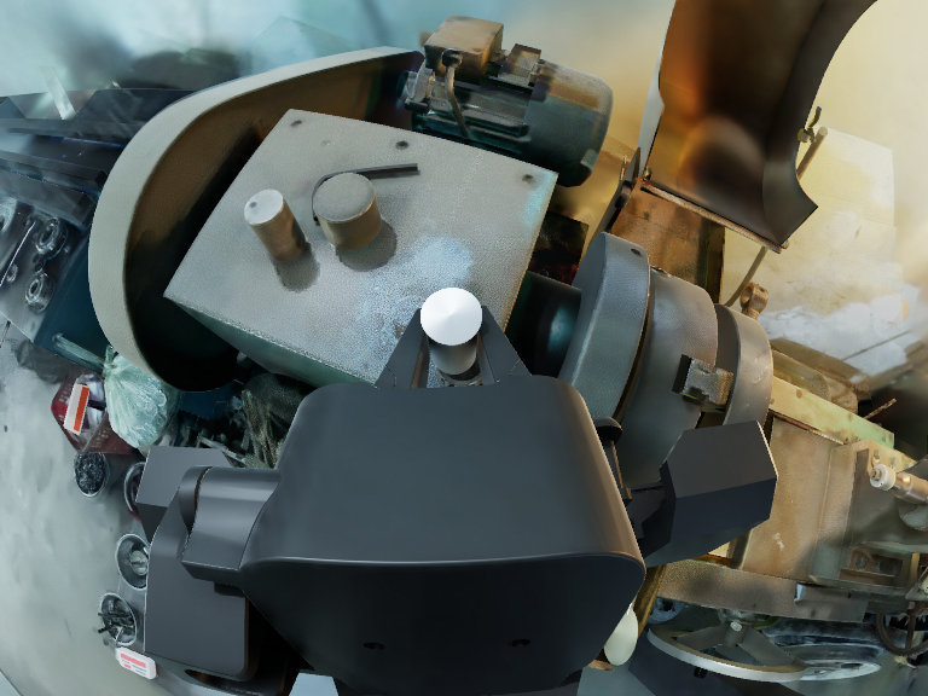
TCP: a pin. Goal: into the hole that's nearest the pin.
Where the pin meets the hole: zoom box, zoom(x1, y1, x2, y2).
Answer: zoom(380, 270, 510, 400)
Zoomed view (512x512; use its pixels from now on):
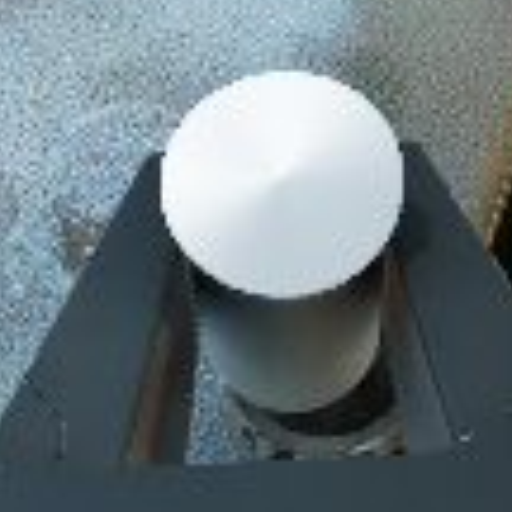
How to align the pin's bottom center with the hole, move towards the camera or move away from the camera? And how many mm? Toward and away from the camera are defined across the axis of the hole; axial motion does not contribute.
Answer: 2 mm towards
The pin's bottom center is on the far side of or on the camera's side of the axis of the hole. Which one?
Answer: Far side
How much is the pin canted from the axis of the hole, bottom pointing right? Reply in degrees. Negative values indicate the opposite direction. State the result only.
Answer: 1
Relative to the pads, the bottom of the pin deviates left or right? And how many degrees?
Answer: 0°
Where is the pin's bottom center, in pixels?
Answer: x=292, y=329
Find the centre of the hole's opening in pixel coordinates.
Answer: x=324, y=351
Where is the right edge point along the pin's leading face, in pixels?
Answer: x=379, y=331
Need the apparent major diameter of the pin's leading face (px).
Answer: 173
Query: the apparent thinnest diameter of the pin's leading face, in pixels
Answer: 165
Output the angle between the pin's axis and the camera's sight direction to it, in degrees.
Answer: 17
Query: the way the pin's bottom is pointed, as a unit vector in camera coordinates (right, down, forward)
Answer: [0.00, 0.30, 0.95]
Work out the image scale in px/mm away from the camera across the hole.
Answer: 8.3
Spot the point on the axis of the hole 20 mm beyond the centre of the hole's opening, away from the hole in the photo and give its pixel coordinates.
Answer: x=327, y=297
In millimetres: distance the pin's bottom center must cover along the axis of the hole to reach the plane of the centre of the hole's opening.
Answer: 3 mm
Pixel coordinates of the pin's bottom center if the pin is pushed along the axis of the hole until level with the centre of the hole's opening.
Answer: x=292, y=337
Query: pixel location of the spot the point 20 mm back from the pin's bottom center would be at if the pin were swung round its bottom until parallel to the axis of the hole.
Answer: x=293, y=271
